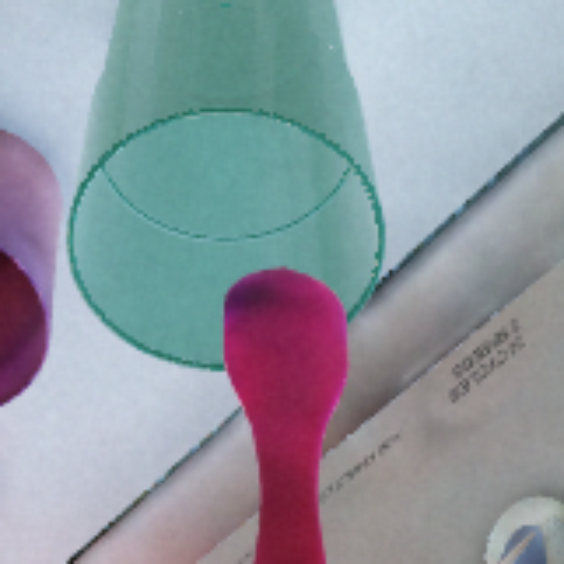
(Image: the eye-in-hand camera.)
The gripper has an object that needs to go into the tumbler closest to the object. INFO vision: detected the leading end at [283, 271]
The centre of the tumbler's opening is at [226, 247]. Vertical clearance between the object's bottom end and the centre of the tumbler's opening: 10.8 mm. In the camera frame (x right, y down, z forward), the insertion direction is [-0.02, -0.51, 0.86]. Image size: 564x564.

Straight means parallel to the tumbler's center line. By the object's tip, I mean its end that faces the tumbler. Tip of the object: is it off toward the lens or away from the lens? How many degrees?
Away from the lens, 2°

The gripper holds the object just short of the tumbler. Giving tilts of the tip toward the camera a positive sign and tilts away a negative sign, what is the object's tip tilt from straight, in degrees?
-2°

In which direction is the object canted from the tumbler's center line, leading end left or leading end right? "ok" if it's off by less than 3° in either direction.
ok

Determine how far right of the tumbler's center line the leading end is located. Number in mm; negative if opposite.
13.7

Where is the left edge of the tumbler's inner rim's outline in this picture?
[74, 251]

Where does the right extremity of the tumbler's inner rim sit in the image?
[377, 244]

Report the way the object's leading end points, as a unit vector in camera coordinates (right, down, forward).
[0.00, -0.48, 0.88]

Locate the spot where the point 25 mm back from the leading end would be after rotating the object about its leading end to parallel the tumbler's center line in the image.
[287, 338]

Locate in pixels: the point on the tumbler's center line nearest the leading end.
[225, 273]

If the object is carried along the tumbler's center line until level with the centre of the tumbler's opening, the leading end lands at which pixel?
[282, 245]
